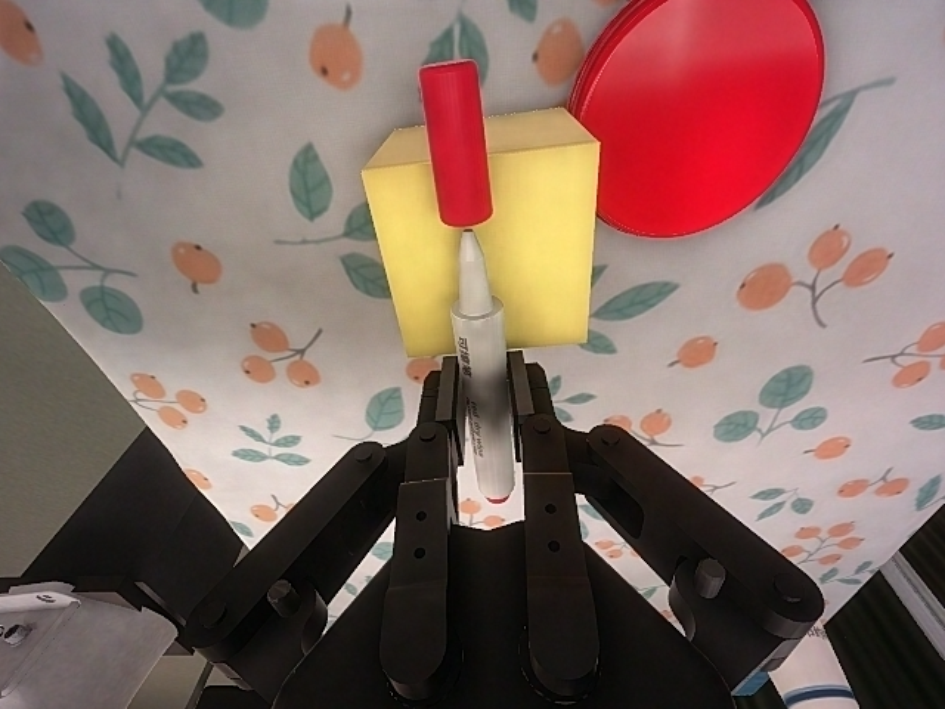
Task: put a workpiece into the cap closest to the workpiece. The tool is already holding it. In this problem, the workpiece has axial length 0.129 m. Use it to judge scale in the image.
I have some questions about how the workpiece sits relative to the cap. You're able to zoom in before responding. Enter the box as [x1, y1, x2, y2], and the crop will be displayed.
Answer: [400, 190, 550, 340]
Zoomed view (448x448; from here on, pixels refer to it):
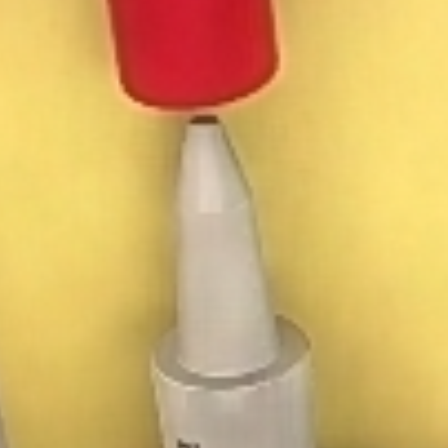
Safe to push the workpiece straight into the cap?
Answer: Yes. It's lined up and straight, so slide it straight in.
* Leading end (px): (203, 119)
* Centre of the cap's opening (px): (200, 82)
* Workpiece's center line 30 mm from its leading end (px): (232, 379)
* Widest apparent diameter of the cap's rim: 134 px
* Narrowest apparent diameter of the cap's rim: 48 px
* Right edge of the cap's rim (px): (268, 73)
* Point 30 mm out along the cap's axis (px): (234, 346)
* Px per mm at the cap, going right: 10.3
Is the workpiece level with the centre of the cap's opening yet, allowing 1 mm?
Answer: No
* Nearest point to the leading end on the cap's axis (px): (204, 112)
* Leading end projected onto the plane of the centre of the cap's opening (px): (199, 89)
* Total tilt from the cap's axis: 1.2°
